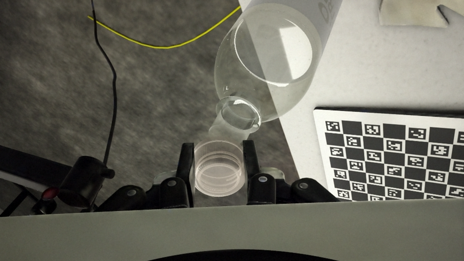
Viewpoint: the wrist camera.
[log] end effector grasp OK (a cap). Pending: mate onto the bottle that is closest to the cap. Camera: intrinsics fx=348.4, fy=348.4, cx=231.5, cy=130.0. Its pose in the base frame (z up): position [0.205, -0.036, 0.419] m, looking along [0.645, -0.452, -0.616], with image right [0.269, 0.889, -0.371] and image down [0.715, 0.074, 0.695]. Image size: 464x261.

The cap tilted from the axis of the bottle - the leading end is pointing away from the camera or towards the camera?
Away
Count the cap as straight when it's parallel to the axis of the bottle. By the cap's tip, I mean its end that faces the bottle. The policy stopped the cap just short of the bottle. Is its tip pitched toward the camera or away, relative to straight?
Its tip is pitched away from the camera.
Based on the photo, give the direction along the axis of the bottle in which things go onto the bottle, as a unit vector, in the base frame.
[0.00, 0.00, -1.00]
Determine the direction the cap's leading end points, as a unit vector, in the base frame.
[0.04, -0.43, -0.90]
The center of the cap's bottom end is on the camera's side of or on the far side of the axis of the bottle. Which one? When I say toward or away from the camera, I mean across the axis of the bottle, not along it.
Far side
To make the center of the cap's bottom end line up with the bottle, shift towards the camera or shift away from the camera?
Towards
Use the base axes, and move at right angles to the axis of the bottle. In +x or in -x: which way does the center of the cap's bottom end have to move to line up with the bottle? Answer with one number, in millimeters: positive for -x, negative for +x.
+3
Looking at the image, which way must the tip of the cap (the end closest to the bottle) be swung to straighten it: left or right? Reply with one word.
right
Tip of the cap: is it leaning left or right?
Left.
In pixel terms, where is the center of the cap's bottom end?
(218, 155)
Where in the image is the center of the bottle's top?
(237, 117)
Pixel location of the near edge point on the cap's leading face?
(226, 136)
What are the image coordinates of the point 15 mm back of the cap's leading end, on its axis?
(218, 174)
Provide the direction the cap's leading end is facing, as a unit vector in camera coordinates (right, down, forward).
[-0.04, -0.63, 0.77]
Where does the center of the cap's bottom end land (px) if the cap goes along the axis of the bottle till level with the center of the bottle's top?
(237, 121)
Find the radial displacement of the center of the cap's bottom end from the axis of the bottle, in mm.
3 mm
